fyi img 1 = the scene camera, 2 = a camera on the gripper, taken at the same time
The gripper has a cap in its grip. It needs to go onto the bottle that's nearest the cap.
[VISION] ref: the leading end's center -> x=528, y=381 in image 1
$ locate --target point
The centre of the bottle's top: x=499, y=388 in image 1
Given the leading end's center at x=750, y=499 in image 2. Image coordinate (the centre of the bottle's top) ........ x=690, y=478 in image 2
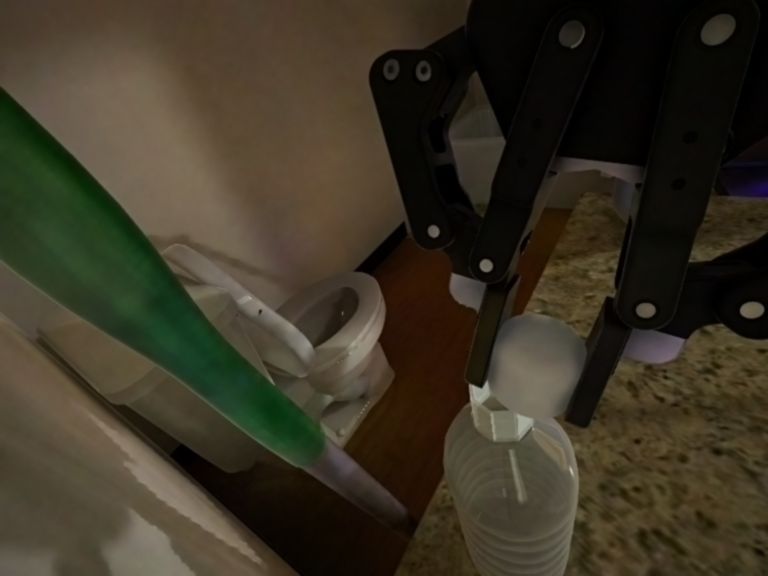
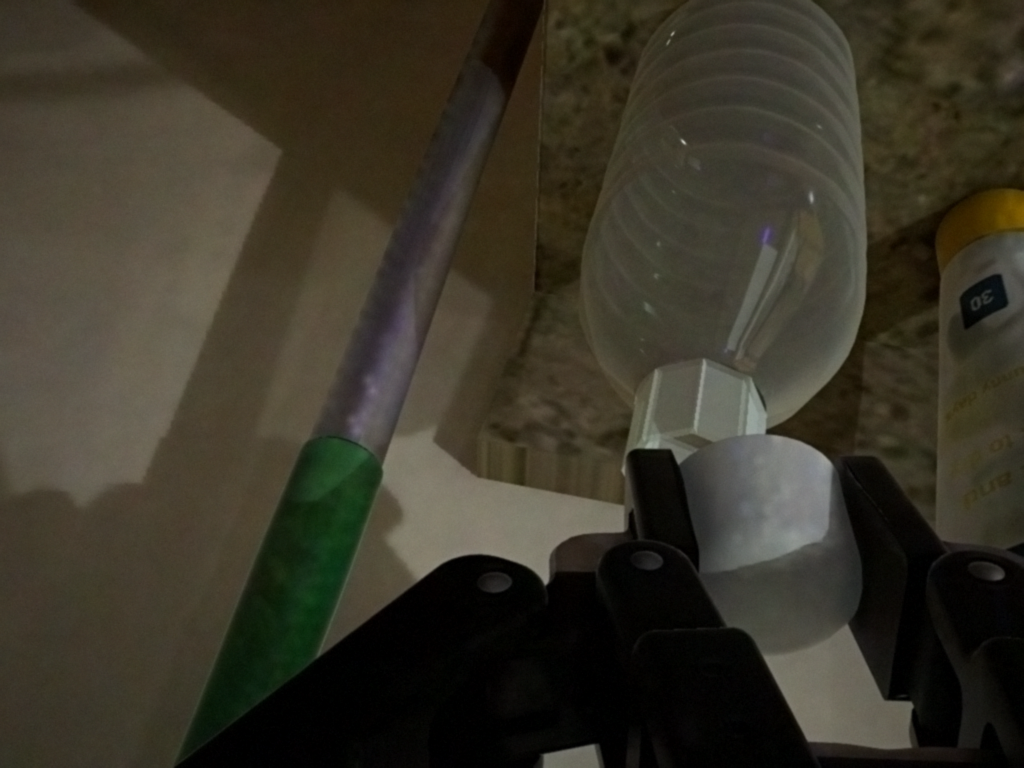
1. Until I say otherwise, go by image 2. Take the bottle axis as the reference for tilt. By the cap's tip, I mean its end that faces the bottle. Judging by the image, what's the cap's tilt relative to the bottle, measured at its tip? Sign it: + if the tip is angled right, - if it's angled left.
-11°
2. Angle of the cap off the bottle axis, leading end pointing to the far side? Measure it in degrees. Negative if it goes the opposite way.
+2
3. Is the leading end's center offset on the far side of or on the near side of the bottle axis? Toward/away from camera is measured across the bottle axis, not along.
near side
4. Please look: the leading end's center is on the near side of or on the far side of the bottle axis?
near side
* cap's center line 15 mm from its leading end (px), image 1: x=537, y=354
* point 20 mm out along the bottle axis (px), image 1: x=495, y=351
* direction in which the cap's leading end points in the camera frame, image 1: [0.07, 0.75, 0.65]
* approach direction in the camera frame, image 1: [0.25, 0.77, 0.59]
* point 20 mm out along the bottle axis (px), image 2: x=677, y=569
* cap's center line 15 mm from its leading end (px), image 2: x=764, y=569
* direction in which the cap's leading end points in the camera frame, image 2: [0.05, -0.62, 0.78]
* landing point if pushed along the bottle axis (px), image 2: x=752, y=476
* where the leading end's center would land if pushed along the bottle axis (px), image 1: x=529, y=390
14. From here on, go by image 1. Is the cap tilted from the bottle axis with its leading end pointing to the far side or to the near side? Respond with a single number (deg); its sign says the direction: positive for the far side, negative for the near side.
+1
